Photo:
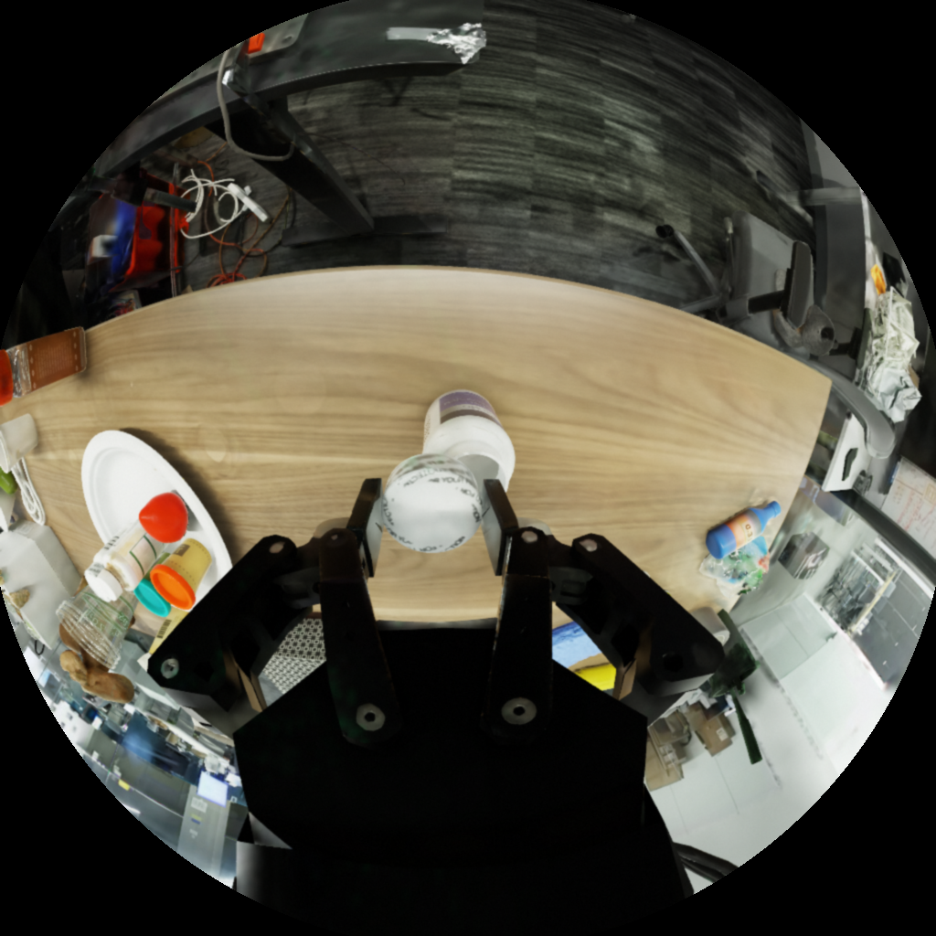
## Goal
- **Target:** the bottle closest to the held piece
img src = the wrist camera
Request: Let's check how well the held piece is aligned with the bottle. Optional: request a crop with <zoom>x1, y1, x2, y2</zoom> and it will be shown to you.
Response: <zoom>290, 370, 550, 630</zoom>
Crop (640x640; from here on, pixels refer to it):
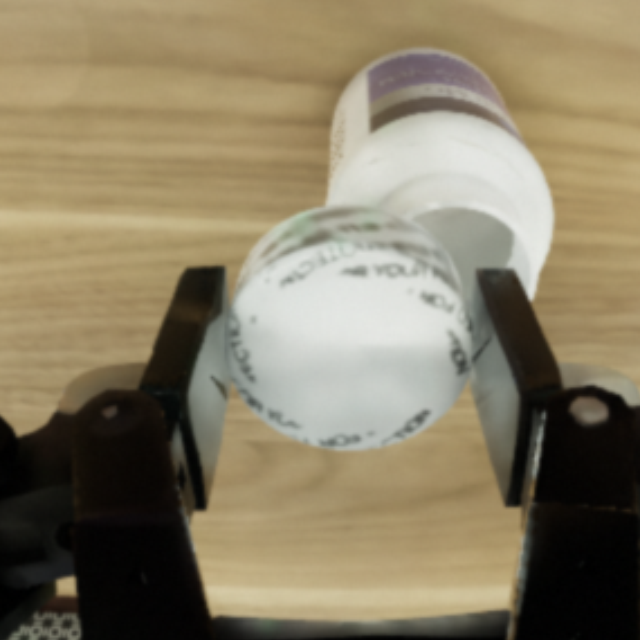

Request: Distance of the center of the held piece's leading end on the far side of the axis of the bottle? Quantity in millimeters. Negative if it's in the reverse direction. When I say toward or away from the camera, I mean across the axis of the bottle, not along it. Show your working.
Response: Leading end at (349, 302), bottle at (451, 280)
Gap along the axis ≈ 2.9 mm
Pushed straight on, it lands at (349, 294)
Its miss has a component of 3.6 px to the far side
Scale that way ≈ 4.93 px/mm
Offset = 3.6 / 4.93 = 0.7 mm
Answer: 0.7

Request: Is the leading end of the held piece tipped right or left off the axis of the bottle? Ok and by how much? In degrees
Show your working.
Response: Leading end at (349, 302)
10 mm back along its center line: (349, 334)
If it were straight, that would be at (349, 334)
The difference has a component of 0.5 px right
At about 6.1 px/mm, that's 0.5 / 6.1 = 0.1 mm
Its rear end leans asin(0.1 / 10) = 1° that way, so its leading end points left
Answer: 1° left
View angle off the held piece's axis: 31°
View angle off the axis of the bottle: 30°
